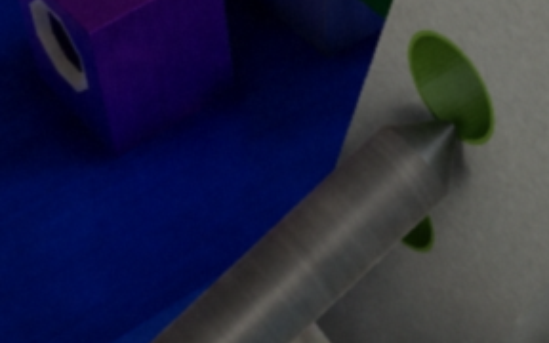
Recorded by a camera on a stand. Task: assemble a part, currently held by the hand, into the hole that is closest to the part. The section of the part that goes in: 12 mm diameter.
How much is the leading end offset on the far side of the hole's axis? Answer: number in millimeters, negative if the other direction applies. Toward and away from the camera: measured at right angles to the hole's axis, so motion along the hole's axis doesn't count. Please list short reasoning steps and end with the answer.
Leading end at (451, 125), hole at (450, 88)
Gap along the axis ≈ 0.4 mm
Pushed straight in, it lands at (454, 123)
Its miss has a component of 15.6 px further from the camera
Scale that way ≈ 3.79 px/mm
Offset = 15.6 / 3.79 = 4.1 mm
Answer: +4.1
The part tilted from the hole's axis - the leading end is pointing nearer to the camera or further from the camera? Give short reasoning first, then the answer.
If it were straight, the part would be seen about 63° from end-on
It's seen about 80° from end-on
Its back end leans 80 - 63 = 17° further from the camera, so its leading end points nearer to the camera
Answer: Nearer
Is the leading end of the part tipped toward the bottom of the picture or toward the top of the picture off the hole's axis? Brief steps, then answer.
Leading end at (451, 125)
30 mm back along its center line: (277, 289)
If it were straight, that would be at (259, 245)
The difference has a component of 49.5 px toward the bottom of the picture
At about 8.28 px/mm, that's 49.5 / 8.28 = 6.0 mm
Its back end leans asin(6.0 / 30) = 12° that way, so its leading end points toward the top of the picture
Answer: Up
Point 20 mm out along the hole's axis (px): (321, 166)
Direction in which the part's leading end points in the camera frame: [0.73, -0.68, 0.06]
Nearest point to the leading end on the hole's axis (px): (447, 89)
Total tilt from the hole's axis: 21°
